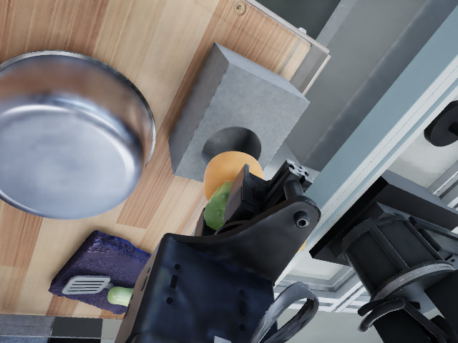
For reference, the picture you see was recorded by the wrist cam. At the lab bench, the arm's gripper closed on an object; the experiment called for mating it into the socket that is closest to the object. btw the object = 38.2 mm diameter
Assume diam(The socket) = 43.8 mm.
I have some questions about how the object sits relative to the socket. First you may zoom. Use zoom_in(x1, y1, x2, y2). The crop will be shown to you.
zoom_in(160, 100, 290, 230)
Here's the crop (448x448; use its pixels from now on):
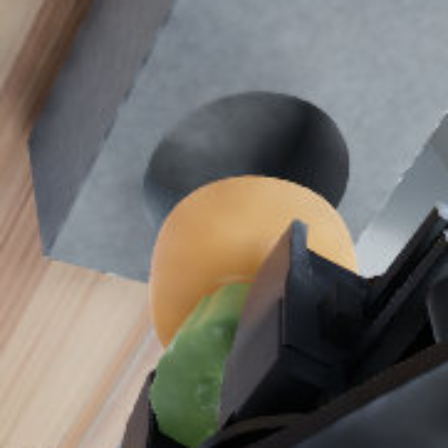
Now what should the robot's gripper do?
Tilt the object's tail end 11° right and 11° farther from the camera, pivoting on its leading end. Shift the object 4.6 mm right. Then slide it straight in.
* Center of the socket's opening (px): [248, 183]
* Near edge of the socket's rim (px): [214, 99]
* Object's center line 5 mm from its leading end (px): [254, 273]
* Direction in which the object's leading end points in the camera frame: [0.01, -0.52, 0.85]
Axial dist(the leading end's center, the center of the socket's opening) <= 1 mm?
No
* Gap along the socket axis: 22.2 mm
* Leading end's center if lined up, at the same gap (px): [276, 248]
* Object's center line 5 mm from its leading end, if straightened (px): [260, 275]
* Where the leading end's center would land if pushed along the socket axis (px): [228, 193]
